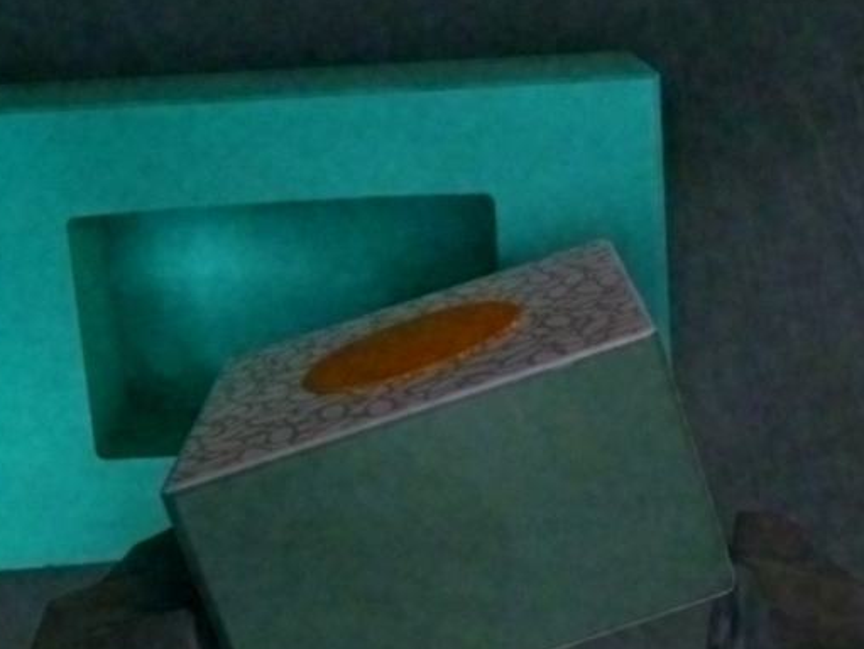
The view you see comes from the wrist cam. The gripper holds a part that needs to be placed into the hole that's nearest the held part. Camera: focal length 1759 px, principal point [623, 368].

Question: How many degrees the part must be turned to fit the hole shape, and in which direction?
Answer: 15° clockwise
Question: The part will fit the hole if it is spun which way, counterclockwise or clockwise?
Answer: clockwise
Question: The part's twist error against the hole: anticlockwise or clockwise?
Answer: The twist error is anticlockwise.
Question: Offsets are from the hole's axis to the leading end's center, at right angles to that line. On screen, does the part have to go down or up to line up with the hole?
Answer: Up
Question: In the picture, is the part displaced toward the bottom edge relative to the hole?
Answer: Yes
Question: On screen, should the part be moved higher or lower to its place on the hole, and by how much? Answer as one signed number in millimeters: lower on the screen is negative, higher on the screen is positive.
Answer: +6 mm
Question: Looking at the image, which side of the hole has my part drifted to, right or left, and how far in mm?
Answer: Right, 15 mm
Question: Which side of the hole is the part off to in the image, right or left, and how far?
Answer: Right, 15 mm
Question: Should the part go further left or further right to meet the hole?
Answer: left
